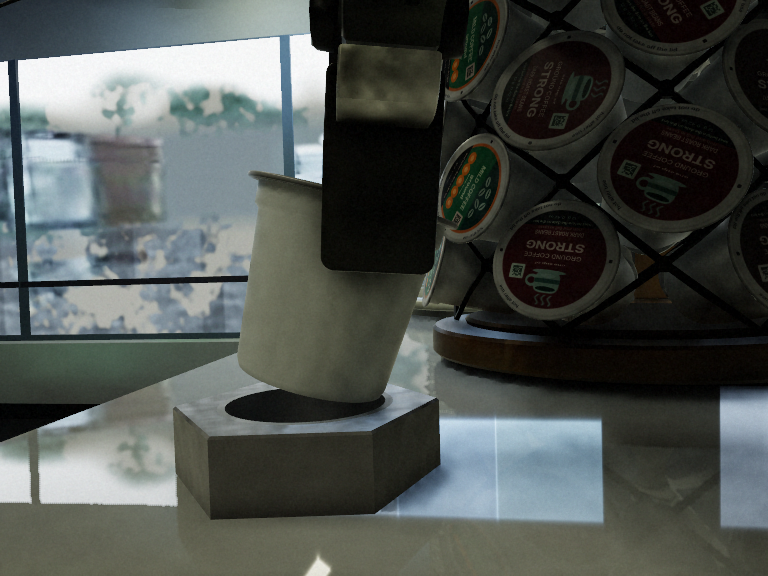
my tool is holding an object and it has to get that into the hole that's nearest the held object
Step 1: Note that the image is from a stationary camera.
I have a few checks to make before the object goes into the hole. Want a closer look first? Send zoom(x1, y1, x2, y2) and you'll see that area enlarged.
zoom(120, 190, 440, 510)
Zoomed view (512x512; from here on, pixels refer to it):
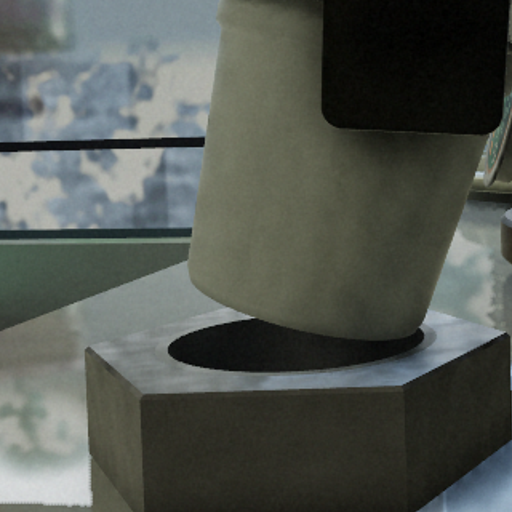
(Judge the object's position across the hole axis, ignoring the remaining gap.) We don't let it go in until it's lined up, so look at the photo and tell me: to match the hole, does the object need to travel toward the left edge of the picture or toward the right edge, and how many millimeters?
Toward the left edge, 1 mm
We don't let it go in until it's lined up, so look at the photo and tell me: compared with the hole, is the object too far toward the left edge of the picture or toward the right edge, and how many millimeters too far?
Toward the right edge, 1 mm
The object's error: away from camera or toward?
Toward the camera.
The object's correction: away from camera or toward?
Away from the camera.
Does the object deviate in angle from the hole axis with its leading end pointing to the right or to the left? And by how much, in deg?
15° left
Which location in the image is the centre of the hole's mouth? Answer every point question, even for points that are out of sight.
[298, 339]
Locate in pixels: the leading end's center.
[304, 300]
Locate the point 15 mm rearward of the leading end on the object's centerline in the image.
[328, 205]
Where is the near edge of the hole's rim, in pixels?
[298, 371]
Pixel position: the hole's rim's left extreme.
[167, 346]
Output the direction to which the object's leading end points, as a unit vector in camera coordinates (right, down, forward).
[-0.25, 0.97, 0.08]
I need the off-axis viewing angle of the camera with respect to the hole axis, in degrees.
77
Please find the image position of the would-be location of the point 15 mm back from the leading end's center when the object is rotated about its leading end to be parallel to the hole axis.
[301, 202]
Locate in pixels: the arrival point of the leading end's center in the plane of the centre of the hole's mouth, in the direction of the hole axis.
[306, 343]
